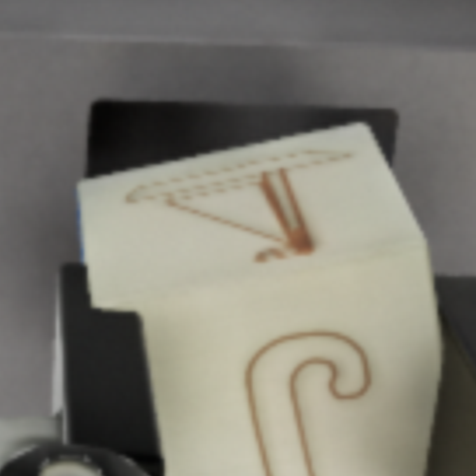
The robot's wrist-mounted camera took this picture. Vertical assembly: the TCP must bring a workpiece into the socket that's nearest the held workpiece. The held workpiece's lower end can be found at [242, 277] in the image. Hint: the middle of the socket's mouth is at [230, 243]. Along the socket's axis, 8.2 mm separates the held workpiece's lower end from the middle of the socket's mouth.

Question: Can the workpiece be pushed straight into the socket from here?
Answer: Not yet. Turn the workpiece 15° clockwise, as seen from its back end. Then guide it straight in.
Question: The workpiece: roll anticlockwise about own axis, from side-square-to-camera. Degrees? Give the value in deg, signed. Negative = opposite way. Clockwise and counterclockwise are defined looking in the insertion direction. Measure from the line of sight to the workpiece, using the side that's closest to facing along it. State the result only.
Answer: -4
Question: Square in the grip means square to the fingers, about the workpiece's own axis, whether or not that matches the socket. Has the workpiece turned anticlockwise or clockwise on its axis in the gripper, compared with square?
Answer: Anticlockwise
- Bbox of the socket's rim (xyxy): [73, 99, 399, 379]
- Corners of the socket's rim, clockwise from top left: [90, 99], [399, 109], [363, 379], [73, 368]
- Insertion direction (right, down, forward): [0.04, -0.40, 0.91]
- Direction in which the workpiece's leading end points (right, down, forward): [0.05, -0.42, 0.91]
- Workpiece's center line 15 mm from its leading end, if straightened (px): [262, 342]
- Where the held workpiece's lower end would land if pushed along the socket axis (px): [232, 245]
